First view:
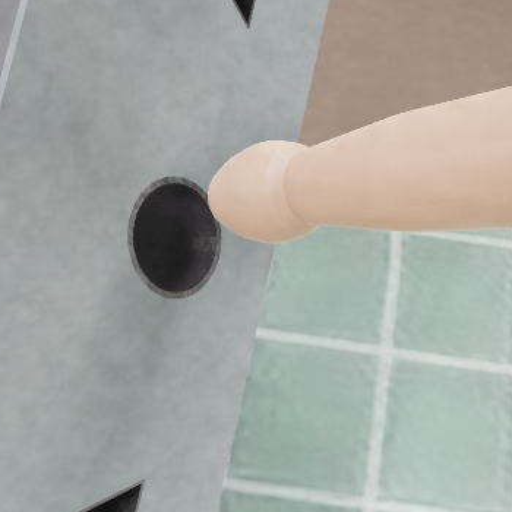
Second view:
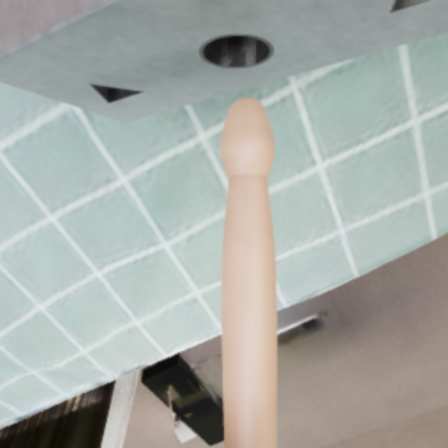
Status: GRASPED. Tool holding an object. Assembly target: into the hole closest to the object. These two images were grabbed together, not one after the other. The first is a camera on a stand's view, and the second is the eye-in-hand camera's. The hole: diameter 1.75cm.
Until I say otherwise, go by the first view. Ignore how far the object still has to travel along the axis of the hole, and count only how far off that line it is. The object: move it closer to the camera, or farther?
Farther
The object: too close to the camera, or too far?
Too close
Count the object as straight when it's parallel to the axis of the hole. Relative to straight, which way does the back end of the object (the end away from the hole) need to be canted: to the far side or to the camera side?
Far side
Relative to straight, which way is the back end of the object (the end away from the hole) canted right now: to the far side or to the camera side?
Camera side
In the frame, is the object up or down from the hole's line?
It's up from the line in the frame.
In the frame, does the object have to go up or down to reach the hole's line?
It has to go down in the frame.
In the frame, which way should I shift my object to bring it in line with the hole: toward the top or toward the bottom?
bottom
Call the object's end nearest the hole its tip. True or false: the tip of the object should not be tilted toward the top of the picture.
False
